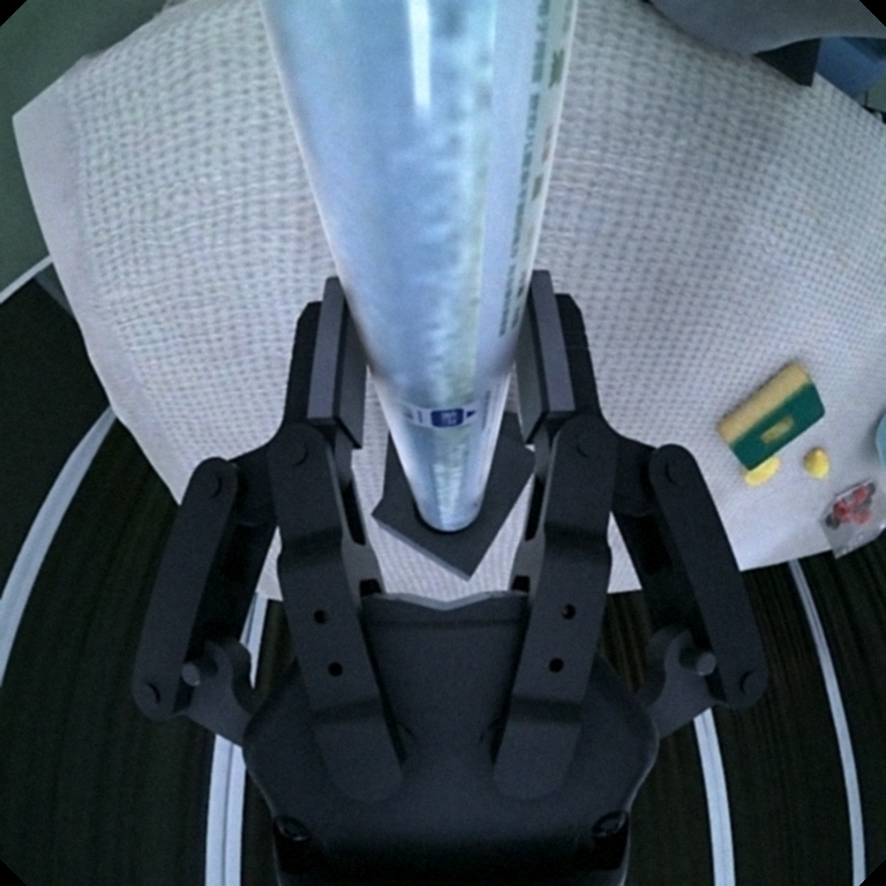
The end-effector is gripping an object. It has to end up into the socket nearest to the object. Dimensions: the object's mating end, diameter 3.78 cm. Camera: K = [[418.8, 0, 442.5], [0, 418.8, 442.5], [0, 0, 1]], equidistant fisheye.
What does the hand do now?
Move the object 2.2 mm to the left. Then guide it straight in.
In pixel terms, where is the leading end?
(449, 499)
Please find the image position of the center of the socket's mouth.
(445, 501)
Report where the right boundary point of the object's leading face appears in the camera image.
(481, 500)
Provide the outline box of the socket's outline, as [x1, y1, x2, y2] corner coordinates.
[411, 469, 479, 535]
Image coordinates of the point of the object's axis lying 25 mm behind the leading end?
(448, 487)
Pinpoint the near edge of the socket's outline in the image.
(444, 535)
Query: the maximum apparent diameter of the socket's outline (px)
68
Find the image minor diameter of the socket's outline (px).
65
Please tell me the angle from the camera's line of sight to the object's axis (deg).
15
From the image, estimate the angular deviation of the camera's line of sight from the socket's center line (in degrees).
15
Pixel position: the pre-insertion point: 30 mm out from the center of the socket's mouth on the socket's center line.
(445, 486)
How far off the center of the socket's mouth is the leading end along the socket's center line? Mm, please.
Unclear from this far: about 0 to 16 mm. A closer look would help.
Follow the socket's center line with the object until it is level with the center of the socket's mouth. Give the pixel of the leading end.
(449, 501)
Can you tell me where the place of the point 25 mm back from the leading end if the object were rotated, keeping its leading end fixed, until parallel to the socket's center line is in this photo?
(449, 487)
